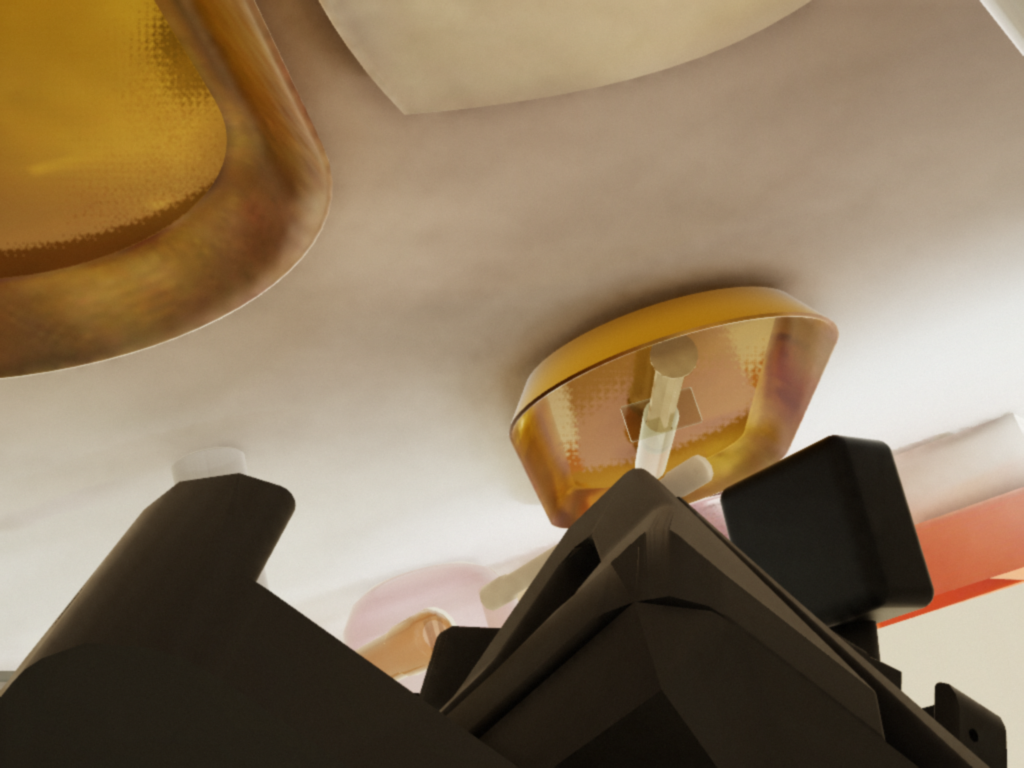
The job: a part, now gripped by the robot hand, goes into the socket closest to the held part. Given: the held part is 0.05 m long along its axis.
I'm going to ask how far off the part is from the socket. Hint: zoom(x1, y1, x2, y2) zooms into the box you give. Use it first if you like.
zoom(370, 530, 550, 710)
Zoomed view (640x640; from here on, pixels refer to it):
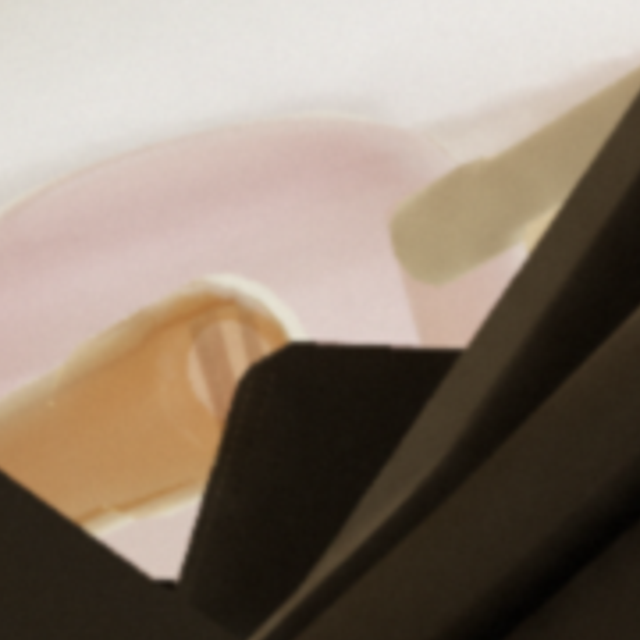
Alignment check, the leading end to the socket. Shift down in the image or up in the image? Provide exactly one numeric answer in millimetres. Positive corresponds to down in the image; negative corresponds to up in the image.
0.3
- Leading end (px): [427, 242]
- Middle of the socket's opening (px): [232, 373]
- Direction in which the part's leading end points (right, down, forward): [-0.54, 0.45, 0.71]
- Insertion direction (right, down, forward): [-0.53, 0.46, 0.71]
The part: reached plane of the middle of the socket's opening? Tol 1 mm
No
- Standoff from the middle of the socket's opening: 14.7 mm
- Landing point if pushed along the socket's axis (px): [261, 348]
